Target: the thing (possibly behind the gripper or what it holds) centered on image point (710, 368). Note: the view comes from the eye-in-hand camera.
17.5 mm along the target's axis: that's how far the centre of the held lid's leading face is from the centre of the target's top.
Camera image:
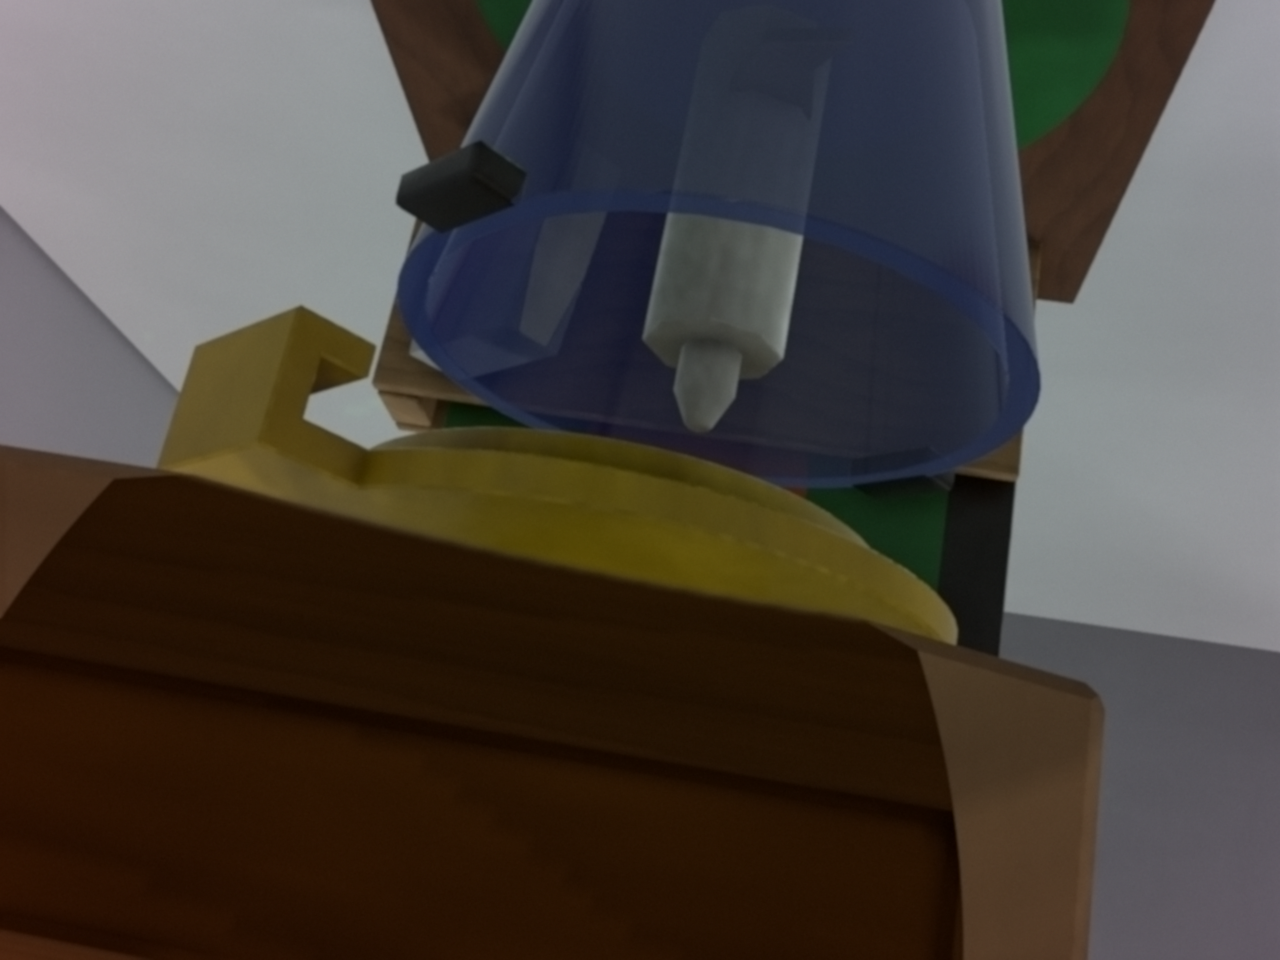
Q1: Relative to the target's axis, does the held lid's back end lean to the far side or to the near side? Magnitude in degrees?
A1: near side, 0.5 degrees

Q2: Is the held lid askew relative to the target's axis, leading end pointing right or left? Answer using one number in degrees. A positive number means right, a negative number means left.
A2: 0.0

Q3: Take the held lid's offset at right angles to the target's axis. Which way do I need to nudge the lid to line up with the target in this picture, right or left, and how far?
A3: Right, 7 mm

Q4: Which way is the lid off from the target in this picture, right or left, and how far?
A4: Left, 7 mm

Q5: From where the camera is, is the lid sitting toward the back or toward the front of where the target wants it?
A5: front

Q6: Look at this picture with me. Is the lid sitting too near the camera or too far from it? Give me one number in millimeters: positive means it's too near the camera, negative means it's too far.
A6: +1 mm

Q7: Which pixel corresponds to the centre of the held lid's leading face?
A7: (618, 507)

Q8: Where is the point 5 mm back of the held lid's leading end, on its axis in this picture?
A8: (609, 553)

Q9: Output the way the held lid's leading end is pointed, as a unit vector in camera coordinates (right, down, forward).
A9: [0.18, -0.92, 0.34]

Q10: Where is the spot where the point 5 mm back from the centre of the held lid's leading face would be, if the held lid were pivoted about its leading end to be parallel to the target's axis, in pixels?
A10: (608, 553)

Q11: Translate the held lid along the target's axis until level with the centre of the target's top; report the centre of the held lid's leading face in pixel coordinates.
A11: (648, 352)
